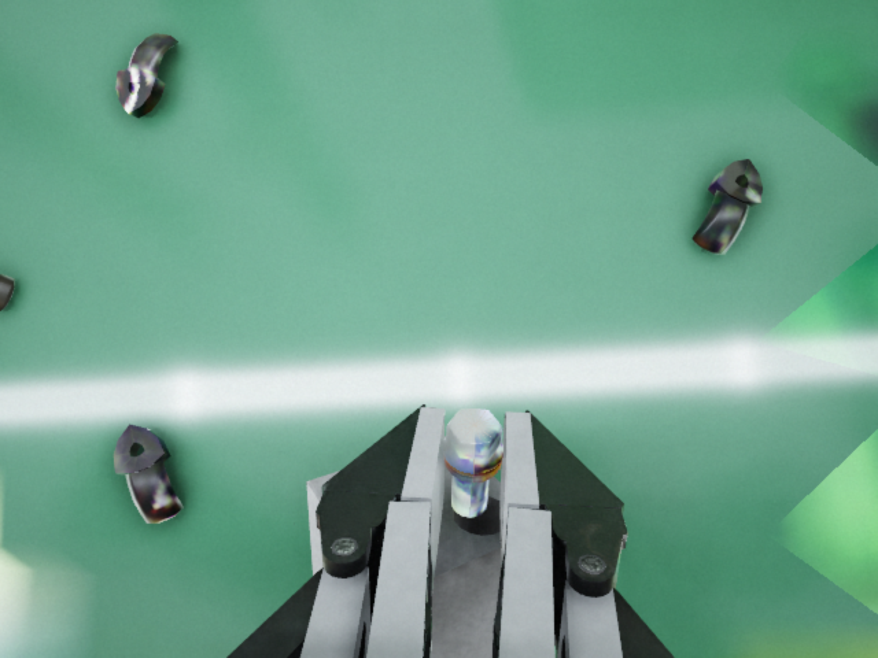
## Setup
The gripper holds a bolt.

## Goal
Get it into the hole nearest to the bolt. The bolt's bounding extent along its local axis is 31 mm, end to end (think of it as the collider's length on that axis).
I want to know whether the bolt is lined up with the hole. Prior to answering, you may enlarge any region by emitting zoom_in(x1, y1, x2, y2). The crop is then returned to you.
zoom_in(400, 350, 600, 550)
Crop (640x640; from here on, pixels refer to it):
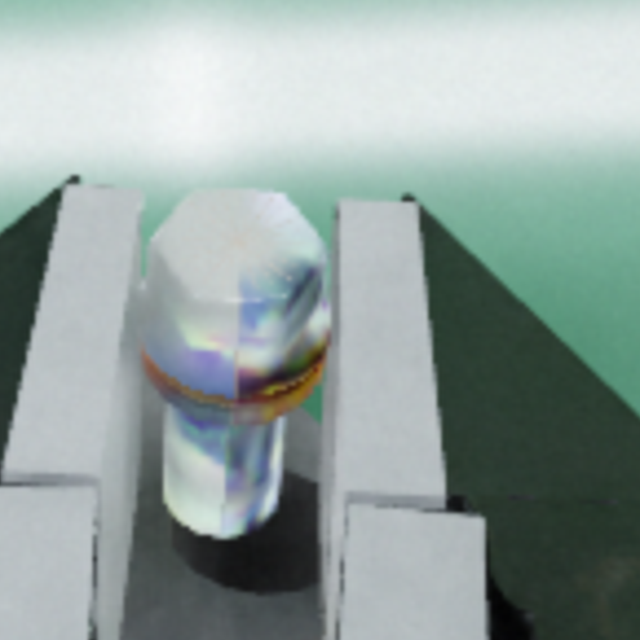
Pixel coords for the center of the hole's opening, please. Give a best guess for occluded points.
(260, 527)
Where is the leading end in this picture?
(220, 495)
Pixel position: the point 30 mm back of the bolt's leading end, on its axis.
(237, 249)
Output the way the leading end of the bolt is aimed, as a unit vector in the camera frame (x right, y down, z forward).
[-0.01, 0.78, 0.62]
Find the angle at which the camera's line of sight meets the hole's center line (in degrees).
49°
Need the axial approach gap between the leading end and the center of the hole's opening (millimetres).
2 mm
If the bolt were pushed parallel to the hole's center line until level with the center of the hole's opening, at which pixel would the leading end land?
(219, 509)
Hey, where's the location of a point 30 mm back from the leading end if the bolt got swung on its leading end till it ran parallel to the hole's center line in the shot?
(241, 193)
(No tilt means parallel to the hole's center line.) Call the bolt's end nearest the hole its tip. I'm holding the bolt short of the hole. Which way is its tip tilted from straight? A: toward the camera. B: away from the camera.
B
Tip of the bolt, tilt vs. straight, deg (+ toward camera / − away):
-13°
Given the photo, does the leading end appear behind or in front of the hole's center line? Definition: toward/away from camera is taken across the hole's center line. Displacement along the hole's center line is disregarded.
Behind
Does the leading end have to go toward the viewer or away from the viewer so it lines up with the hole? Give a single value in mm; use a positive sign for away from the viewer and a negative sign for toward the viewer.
-2
